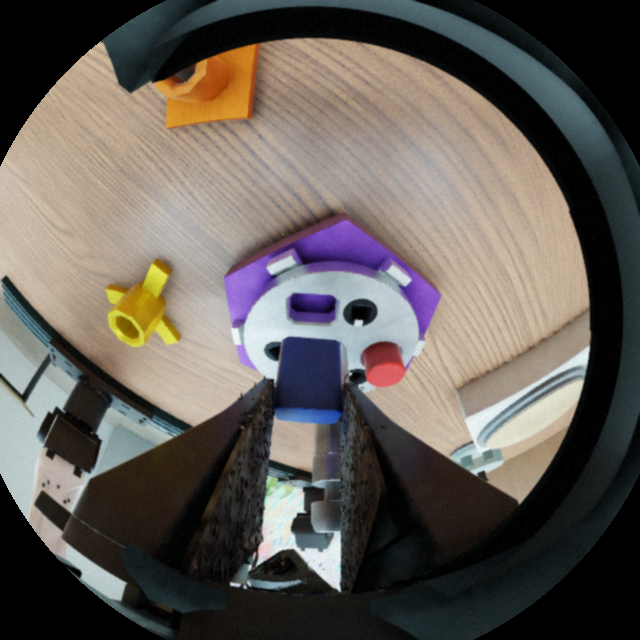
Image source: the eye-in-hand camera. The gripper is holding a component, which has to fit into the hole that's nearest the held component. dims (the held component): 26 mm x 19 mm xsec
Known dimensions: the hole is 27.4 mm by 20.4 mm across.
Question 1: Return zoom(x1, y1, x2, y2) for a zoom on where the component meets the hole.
zoom(220, 240, 440, 460)
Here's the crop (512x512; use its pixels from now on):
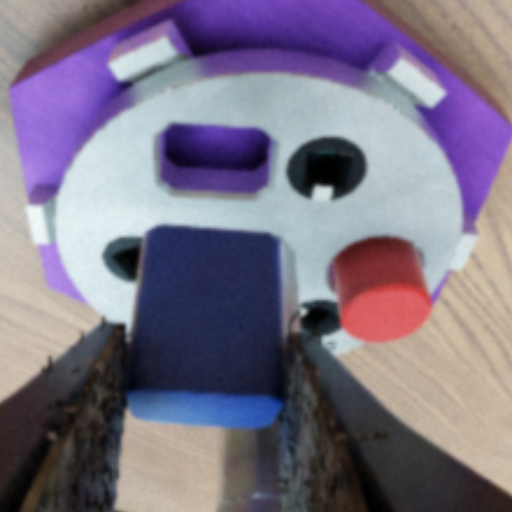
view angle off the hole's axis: 37.8°
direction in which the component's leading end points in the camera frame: [0.02, -0.77, 0.64]
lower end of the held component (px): (211, 253)
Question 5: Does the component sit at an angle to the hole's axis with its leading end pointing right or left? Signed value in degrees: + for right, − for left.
0.0
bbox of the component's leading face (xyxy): [143, 218, 286, 282]
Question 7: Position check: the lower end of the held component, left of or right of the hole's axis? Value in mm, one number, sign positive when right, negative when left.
0.4
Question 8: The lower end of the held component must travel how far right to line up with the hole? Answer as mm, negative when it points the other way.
-0.4
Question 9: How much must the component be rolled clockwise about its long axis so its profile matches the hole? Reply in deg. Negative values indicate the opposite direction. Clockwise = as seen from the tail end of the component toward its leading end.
-2.5
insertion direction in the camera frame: [0.01, -0.64, 0.77]
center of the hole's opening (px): (215, 163)
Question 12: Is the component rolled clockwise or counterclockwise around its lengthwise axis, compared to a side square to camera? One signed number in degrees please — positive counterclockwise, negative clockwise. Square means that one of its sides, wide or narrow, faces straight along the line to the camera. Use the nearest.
-2.2
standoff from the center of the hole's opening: 33.0 mm
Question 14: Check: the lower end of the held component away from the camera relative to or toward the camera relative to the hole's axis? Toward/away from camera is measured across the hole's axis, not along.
toward
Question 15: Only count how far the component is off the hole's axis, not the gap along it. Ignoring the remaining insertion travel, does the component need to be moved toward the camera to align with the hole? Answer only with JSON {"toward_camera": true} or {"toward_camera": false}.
{"toward_camera": false}
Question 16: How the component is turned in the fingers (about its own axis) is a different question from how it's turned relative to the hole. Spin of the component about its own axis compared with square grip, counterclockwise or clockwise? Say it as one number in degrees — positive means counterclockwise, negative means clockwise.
-1.9
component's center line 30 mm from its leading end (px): (204, 401)
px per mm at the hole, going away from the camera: 3.3
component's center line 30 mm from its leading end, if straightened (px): (204, 388)
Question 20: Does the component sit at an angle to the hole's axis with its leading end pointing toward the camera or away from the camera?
toward
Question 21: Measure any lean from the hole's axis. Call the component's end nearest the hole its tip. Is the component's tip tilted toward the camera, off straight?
Yes.
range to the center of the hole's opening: 13.8 cm
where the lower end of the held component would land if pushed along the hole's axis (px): (217, 151)
